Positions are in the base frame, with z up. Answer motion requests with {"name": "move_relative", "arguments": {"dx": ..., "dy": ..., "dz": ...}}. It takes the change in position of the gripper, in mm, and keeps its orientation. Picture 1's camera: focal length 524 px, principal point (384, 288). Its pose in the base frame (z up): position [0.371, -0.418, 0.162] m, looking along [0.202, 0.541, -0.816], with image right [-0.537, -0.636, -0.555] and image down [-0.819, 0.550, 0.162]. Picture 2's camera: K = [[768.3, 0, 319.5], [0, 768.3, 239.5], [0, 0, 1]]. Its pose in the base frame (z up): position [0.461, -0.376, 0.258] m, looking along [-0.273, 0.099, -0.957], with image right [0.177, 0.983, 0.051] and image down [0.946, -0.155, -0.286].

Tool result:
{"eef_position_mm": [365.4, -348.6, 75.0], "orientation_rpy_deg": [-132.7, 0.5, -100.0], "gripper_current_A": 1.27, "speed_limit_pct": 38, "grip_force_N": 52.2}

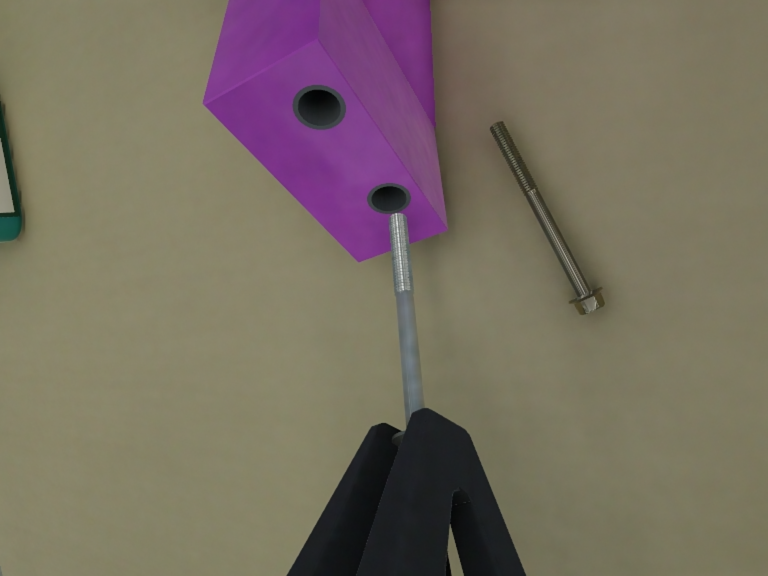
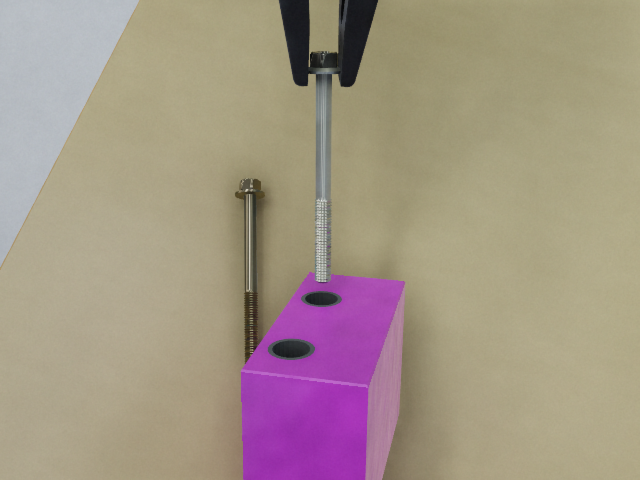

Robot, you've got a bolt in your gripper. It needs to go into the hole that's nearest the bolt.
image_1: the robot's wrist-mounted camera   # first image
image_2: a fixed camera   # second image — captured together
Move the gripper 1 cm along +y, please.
{"name": "move_relative", "arguments": {"dx": 0.0, "dy": 10.0, "dz": 0.0}}
